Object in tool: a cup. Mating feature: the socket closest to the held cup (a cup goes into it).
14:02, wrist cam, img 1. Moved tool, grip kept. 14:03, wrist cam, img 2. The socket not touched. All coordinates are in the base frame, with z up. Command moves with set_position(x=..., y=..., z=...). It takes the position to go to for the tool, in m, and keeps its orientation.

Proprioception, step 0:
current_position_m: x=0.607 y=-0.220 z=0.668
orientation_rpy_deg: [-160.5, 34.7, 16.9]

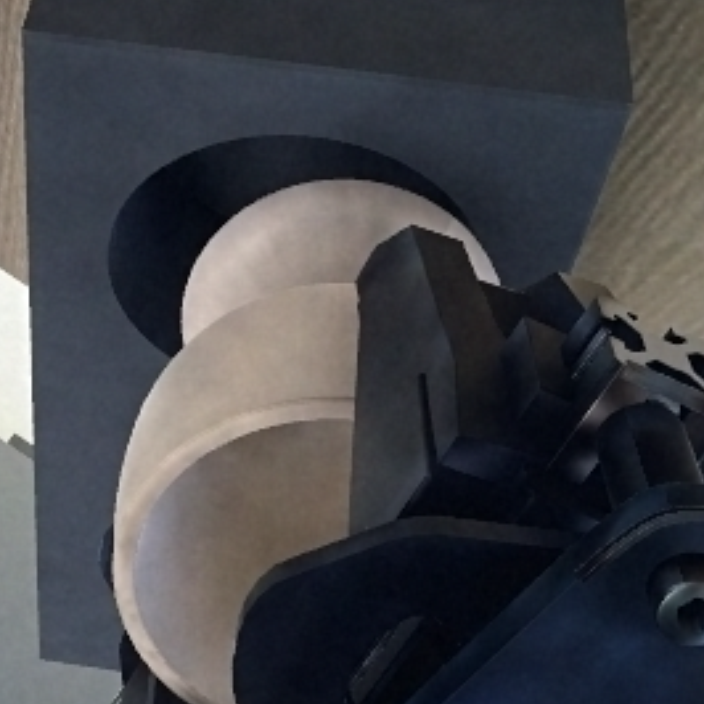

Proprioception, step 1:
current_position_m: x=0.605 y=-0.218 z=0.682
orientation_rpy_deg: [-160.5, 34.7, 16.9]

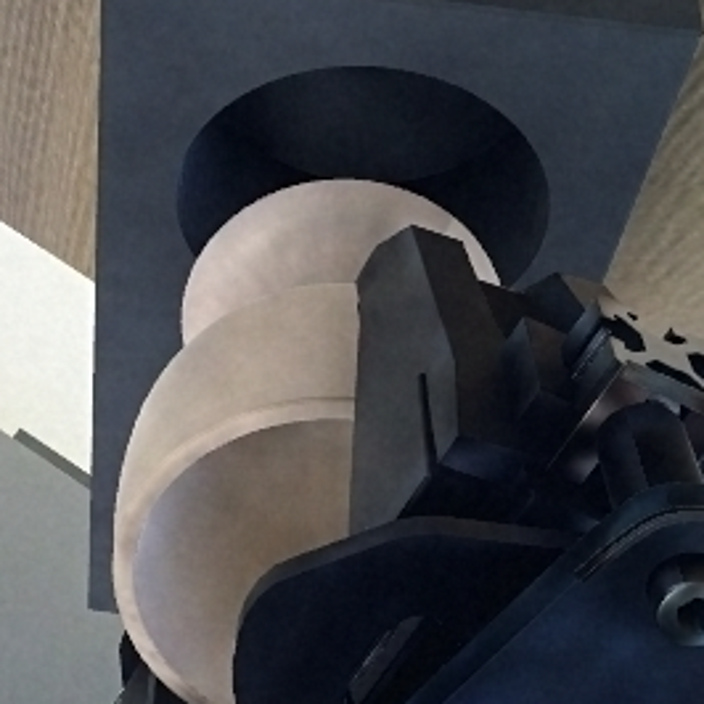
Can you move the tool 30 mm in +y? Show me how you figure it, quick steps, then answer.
Now at x=0.605 y=-0.218 z=0.682
Move by x=0.000 y=0.030 z=0.000
x: 0.605 + 0.000 = 0.605
y: -0.218 + 0.030 = -0.188
z: 0.682 + 0.000 = 0.682
Answer: set_position(x=0.605, y=-0.188, z=0.682)

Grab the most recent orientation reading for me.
[-160.5, 34.7, 16.9]
